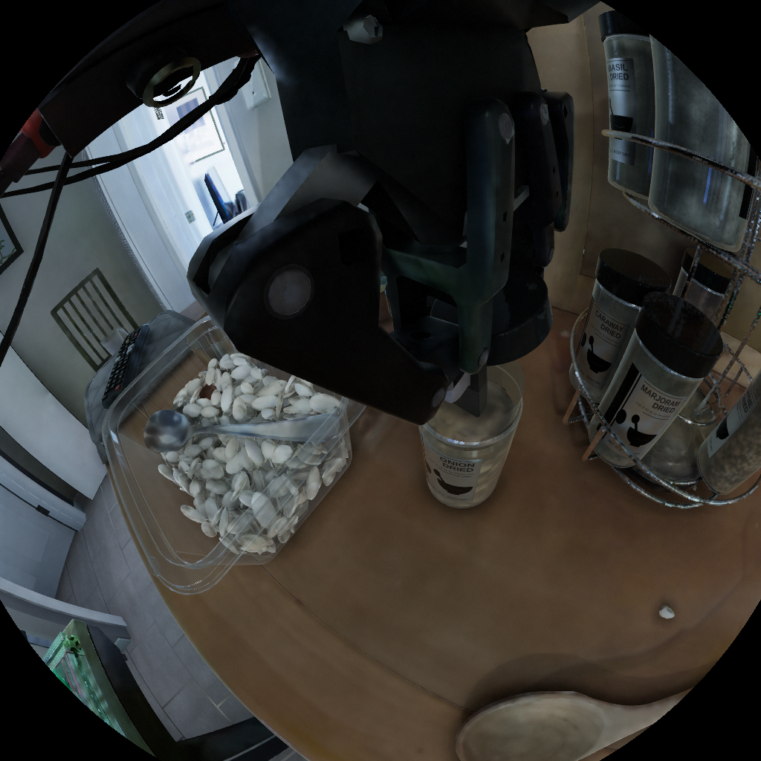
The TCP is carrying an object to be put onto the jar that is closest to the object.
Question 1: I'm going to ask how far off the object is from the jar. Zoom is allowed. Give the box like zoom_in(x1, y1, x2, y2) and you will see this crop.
zoom_in(380, 230, 620, 470)
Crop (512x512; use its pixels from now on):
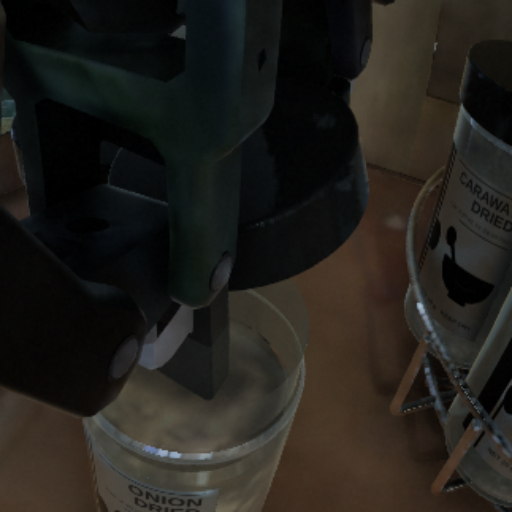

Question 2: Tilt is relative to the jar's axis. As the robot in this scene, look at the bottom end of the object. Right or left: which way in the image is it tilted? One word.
right

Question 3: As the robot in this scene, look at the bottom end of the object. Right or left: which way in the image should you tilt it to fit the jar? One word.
left

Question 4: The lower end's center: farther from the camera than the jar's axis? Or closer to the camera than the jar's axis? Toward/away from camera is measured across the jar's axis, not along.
farther

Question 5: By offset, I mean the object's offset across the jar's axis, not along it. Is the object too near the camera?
No

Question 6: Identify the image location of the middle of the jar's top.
(194, 313)

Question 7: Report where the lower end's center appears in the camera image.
(246, 200)

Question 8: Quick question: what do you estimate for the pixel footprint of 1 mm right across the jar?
5.9

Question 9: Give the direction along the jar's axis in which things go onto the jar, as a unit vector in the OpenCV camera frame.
[0.18, 0.66, 0.73]

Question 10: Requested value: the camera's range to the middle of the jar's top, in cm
10.9 cm

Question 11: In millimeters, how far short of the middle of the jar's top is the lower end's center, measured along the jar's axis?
8.8 mm

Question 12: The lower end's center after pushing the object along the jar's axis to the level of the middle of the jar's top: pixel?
(243, 237)
